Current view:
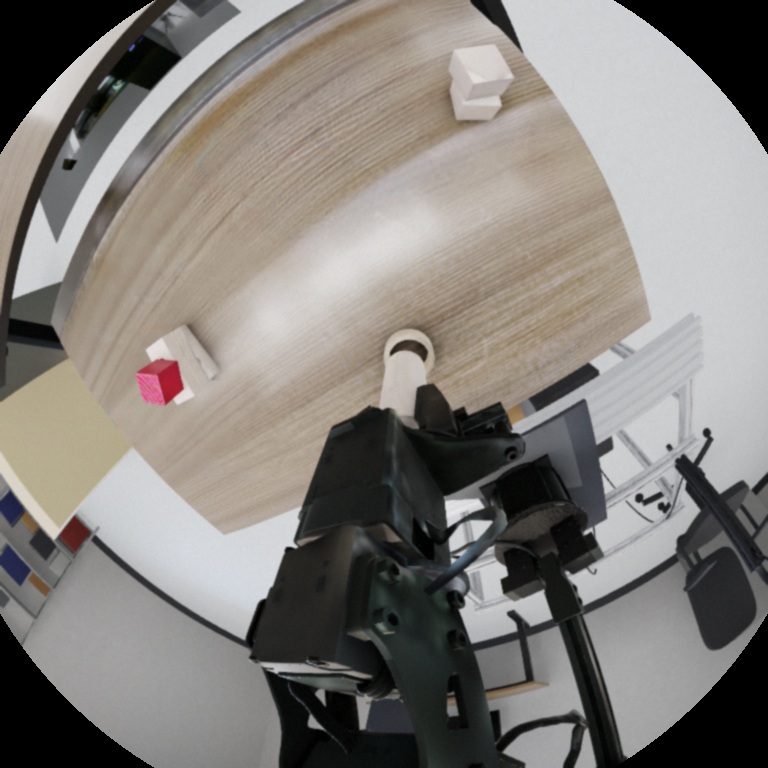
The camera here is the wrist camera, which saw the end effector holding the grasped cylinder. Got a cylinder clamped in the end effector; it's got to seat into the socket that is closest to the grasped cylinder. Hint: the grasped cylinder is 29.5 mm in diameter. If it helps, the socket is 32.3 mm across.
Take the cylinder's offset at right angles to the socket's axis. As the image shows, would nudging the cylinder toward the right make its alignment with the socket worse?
No
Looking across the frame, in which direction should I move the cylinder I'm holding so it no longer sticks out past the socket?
To the right.
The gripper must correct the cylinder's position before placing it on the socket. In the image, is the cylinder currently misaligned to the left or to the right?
To the left
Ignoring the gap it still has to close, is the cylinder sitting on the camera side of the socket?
No
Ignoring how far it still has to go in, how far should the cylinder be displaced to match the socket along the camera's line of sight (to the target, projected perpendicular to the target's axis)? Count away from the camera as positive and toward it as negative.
-2 mm
